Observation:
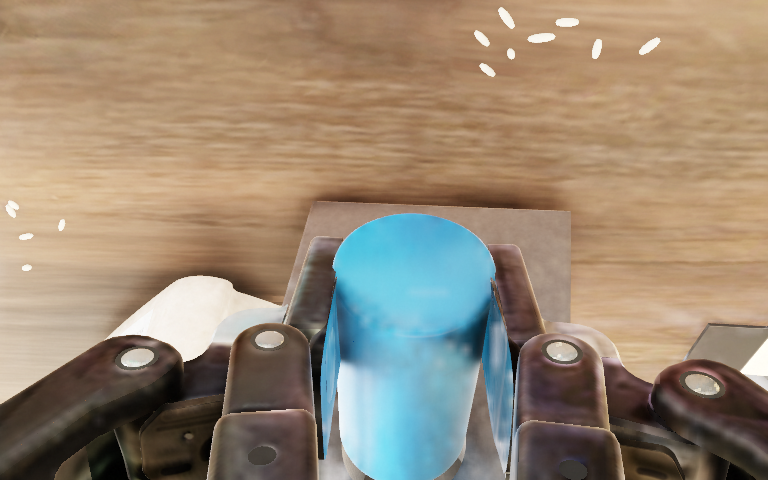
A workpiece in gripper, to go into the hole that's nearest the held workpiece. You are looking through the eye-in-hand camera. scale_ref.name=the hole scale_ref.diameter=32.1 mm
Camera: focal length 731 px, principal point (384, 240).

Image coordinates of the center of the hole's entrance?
(403, 441)

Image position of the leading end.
(402, 427)

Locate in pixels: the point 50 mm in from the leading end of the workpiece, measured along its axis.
(413, 298)

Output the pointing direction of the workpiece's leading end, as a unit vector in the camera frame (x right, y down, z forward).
[-0.02, 0.69, 0.73]

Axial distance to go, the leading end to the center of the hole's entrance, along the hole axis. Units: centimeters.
1.2 cm

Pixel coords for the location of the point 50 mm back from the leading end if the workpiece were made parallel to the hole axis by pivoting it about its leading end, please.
(375, 316)

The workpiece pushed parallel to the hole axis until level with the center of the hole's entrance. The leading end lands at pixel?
(407, 448)

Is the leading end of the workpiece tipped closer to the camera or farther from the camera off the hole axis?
closer

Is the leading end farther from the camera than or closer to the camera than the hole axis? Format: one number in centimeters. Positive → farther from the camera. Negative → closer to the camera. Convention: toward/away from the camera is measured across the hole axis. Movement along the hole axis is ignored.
-0.2

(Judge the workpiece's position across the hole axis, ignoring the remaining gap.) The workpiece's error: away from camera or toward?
Toward the camera.

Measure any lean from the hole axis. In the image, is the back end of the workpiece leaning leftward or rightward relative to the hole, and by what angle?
Rightward, 9°
